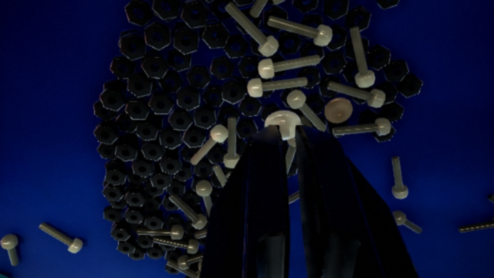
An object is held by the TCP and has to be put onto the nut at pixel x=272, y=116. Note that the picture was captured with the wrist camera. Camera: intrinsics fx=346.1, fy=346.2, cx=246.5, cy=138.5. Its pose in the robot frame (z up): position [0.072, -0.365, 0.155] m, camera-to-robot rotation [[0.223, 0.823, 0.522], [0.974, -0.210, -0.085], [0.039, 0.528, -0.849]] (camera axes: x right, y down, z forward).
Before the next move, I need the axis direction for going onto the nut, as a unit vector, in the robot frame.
[0.00, 0.00, -1.00]
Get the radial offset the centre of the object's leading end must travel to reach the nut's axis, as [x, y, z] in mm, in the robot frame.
[4.6, -2.8, 0.0]
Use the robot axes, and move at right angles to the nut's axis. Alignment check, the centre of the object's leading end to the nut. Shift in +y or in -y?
-y
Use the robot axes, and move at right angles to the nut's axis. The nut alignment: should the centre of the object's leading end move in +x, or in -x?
+x
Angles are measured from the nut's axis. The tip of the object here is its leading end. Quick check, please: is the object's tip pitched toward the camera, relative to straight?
Yes
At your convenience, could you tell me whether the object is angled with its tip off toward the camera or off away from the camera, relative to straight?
Toward
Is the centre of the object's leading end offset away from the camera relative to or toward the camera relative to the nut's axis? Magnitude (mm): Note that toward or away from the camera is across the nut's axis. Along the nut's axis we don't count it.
toward, 5 mm
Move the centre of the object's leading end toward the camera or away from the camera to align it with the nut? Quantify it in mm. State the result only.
away, 5 mm
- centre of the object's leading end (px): [282, 124]
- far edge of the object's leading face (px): [285, 136]
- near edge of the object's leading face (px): [279, 110]
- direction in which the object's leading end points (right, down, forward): [0.01, -0.71, 0.70]
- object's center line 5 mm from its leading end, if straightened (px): [284, 132]
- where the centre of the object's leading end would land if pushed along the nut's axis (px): [277, 103]
